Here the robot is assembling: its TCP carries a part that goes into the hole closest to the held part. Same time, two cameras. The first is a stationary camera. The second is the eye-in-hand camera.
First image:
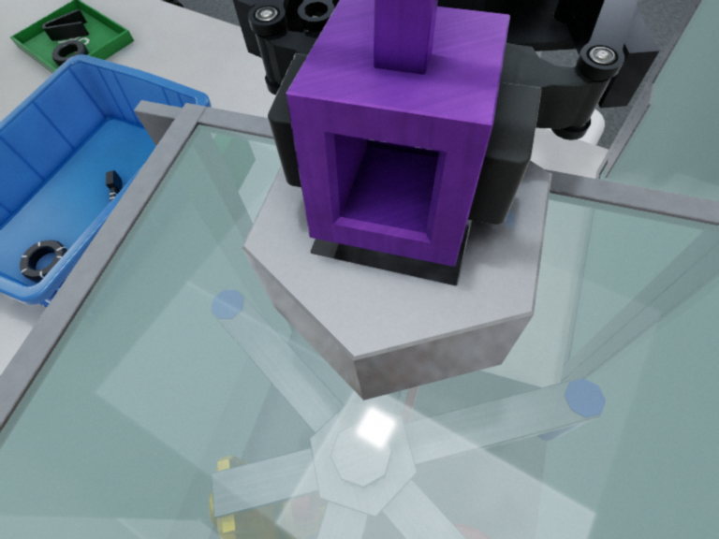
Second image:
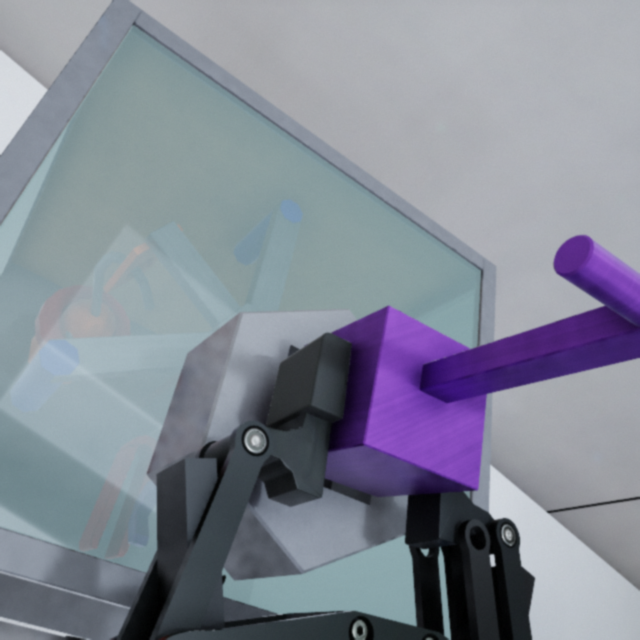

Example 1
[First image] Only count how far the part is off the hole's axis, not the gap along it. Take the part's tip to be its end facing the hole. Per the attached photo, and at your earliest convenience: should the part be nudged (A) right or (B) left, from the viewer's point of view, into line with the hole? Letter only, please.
A
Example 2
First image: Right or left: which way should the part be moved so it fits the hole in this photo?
right
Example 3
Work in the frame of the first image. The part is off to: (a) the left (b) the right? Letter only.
a
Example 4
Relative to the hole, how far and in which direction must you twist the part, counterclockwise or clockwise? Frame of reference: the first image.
Twist it 2° clockwise.
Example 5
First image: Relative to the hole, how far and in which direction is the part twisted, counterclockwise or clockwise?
It's twisted 2° counterclockwise.
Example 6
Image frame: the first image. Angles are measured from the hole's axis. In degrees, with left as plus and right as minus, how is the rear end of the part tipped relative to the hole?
-3°
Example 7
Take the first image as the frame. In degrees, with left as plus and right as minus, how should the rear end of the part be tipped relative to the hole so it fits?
+3°
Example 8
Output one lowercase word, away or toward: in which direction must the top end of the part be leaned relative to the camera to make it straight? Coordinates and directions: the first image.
toward
